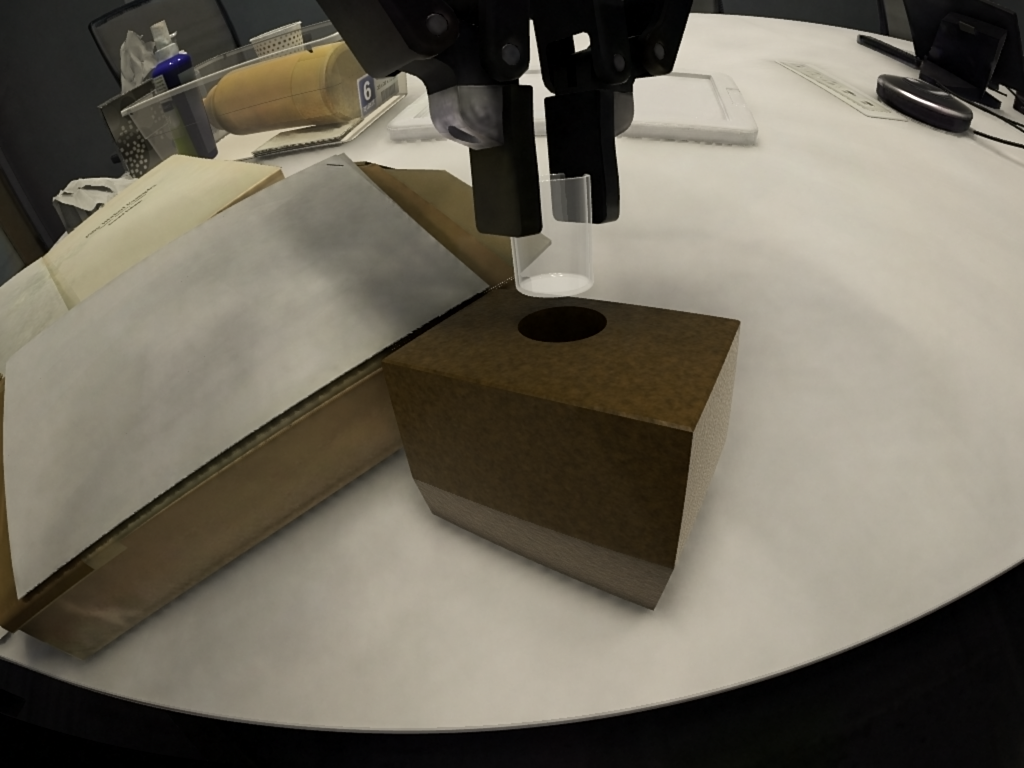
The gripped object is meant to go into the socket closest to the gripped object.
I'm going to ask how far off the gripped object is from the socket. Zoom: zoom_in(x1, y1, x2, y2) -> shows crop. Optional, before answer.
zoom_in(410, 110, 680, 380)
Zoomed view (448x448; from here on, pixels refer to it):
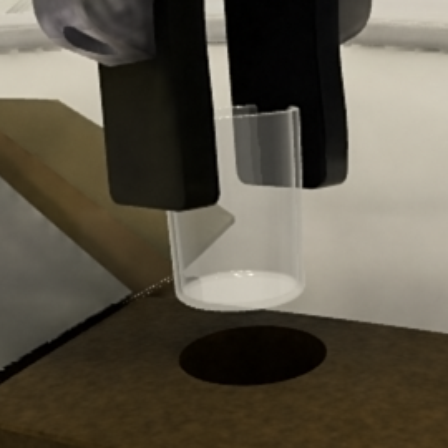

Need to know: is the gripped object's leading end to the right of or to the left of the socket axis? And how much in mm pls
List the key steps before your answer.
Leading end at x=240, y=293, socket at x=252, y=353
Gap along the axis ≈ 10.2 mm
Pushed straight in, it lands at x=244, y=347
Its miss has a component of 7.3 px to the left
Scale that way ≈ 5.74 px/mm
Offset = 7.3 / 5.74 = 1.3 mm
Answer: 1.3 mm left

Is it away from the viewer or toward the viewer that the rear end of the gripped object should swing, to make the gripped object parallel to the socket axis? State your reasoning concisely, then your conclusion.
Leading end at x=240, y=293
30 mm back along its center line: x=228, y=118
If it were straight, that would be at x=224, y=119
The difference has a component of 1.2 px away from the viewer
At about 0.79 px/mm, that's 1.2 / 0.79 = 1.5 mm
Its rear end leans asin(1.5 / 30) = 3° that way, so its leading end points toward the viewer
Answer: Toward

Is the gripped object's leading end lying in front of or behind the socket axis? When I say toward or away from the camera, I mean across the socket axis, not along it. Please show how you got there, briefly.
Leading end at x=240, y=293, socket at x=252, y=353
Gap along the axis ≈ 10.2 mm
Pushed straight in, it lands at x=244, y=347
Its miss has a component of 6.0 px away from the viewer
Scale that way ≈ 2.27 px/mm
Offset = 6.0 / 2.27 = 2.6 mm
Answer: Behind
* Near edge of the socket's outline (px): x=255, y=385
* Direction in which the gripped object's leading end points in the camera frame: [0.09, 0.89, 0.45]
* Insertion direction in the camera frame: [0.11, 0.86, 0.50]
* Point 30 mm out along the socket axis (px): x=238, y=182
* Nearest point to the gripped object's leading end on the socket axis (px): x=248, y=297
